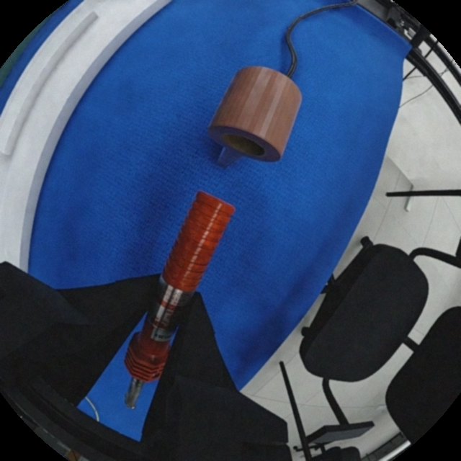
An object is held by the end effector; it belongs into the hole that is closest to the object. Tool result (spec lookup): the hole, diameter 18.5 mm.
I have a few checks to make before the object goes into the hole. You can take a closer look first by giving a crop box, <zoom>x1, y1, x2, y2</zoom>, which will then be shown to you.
<zoom>60, 130, 330, 400</zoom>
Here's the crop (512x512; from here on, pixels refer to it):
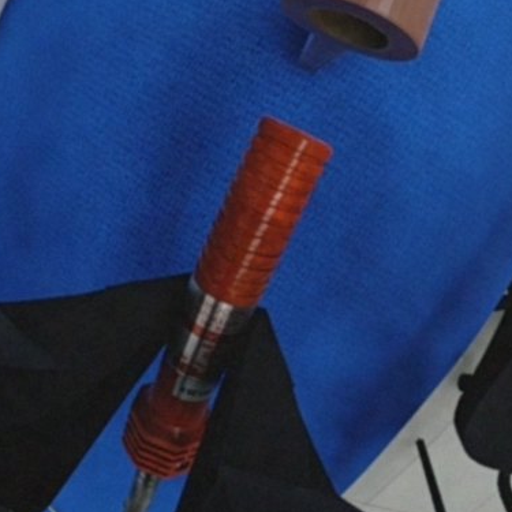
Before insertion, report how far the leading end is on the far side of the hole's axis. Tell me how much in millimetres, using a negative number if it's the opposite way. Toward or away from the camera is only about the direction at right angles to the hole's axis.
0
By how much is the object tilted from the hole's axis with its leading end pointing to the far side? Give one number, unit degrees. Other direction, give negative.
-3
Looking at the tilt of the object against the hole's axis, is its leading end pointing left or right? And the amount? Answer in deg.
5 degrees right
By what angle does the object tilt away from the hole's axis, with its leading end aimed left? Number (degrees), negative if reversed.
-5
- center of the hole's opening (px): (348, 30)
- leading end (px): (298, 130)
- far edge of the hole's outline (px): (343, 40)
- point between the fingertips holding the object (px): (211, 328)
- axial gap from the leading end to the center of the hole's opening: 24 mm
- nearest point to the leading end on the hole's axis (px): (306, 133)
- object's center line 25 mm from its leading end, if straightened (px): (258, 238)
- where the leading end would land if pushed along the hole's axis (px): (340, 27)
